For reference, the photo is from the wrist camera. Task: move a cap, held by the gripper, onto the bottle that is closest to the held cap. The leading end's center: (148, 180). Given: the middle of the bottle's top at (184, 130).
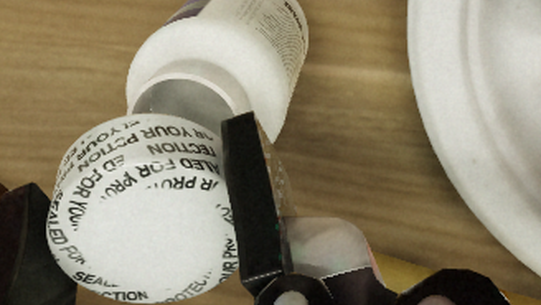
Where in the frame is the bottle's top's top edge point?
(184, 72)
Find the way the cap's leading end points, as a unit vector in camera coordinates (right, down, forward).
[-0.02, -0.54, 0.84]
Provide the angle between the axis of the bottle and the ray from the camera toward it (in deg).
30 deg
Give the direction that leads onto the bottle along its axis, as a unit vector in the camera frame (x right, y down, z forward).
[0.28, -0.31, 0.91]
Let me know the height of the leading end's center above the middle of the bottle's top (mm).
32.6 mm
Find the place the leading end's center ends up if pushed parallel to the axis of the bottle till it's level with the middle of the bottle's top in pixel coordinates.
(189, 116)
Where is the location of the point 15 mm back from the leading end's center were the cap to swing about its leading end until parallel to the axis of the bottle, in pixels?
(124, 218)
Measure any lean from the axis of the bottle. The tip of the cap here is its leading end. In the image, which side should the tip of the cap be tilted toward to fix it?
Right
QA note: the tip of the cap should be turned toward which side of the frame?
Right
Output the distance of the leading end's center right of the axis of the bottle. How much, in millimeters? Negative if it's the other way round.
1.3
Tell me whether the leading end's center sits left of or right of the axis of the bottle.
Right
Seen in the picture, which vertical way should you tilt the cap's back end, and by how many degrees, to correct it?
Up, 14°
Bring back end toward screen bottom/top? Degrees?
Toward screen top, 14°
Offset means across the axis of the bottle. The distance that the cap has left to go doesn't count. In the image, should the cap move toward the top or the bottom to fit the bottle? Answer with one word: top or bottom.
bottom
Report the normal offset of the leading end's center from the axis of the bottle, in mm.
4.4 mm
